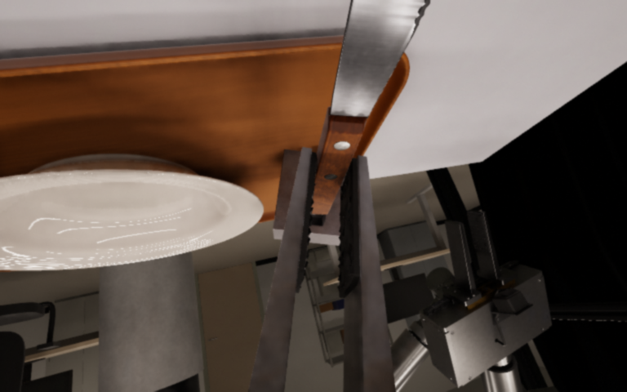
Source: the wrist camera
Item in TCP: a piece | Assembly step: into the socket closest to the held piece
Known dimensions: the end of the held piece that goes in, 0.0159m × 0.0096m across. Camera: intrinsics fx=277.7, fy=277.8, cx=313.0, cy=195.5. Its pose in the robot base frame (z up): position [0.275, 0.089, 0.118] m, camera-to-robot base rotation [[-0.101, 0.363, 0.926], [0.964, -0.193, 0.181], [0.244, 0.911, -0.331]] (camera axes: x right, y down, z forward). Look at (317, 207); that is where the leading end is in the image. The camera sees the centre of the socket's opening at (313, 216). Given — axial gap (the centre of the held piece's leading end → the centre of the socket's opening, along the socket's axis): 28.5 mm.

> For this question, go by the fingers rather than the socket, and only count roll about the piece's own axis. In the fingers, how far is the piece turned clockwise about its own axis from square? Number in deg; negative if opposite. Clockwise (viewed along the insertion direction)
-6
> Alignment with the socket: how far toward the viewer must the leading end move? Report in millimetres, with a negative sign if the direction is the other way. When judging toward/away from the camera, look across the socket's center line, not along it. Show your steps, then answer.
Leading end at (317, 207), socket at (313, 216)
Gap along the axis ≈ 28.5 mm
Pushed straight in, it lands at (313, 220)
Its miss has a component of 3.1 px toward the viewer
Scale that way ≈ 1.28 px/mm
Offset = 3.1 / 1.28 = 2.4 mm
Answer: -2.4
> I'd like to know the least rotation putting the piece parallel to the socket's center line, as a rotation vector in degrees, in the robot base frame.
[0, -1, -1]
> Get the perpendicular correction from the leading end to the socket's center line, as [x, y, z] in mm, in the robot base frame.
[0.0, 0.8, -2.3]
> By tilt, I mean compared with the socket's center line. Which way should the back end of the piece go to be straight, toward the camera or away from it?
Away from the camera, by 2°.
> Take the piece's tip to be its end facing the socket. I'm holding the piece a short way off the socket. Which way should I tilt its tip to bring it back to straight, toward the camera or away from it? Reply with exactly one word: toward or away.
toward
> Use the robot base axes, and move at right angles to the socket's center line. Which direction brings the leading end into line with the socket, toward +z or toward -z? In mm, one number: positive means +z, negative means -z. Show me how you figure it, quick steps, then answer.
Move to the right ≈ -0.6 mm, along [0.00, 0.84, 0.54]
Move away from the viewer ≈ 2.4 mm, along [0.00, 0.54, -0.84]
z: -0.6 × 0.54 + 2.4 × -0.84 = -2.3 mm
Answer: -2.3
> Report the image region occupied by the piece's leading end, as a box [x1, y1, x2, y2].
[305, 200, 329, 215]
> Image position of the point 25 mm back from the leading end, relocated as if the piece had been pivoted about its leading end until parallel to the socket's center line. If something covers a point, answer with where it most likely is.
(322, 193)
